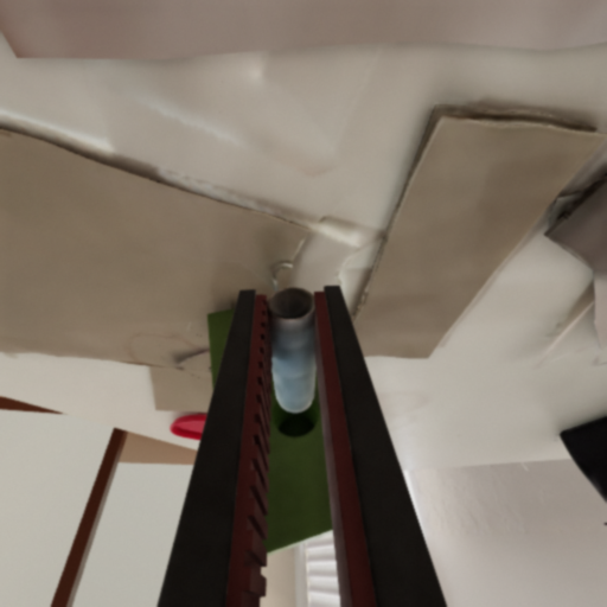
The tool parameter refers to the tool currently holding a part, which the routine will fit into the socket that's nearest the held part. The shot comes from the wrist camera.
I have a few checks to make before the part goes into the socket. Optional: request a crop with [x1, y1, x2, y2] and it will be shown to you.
[220, 260, 420, 460]
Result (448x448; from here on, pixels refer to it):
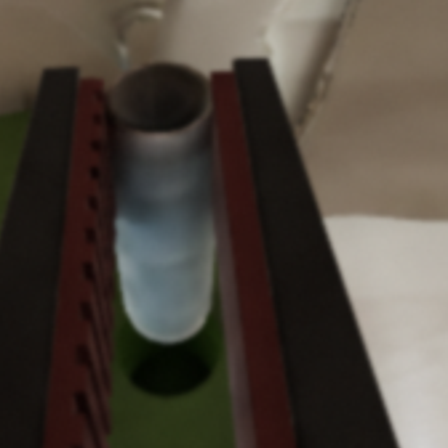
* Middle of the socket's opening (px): (169, 343)
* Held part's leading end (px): (168, 309)
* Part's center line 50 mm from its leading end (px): (160, 114)
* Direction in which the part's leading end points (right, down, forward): [0.00, 0.73, 0.68]
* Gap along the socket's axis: 22 mm
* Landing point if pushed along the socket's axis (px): (170, 351)
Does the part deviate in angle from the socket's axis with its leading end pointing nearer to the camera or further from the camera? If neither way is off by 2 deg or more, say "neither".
Nearer
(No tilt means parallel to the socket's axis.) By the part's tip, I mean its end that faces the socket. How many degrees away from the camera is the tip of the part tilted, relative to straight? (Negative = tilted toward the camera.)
-6°
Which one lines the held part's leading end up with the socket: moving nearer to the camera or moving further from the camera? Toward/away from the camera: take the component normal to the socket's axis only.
Further
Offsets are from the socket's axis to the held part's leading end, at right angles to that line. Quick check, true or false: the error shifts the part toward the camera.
True
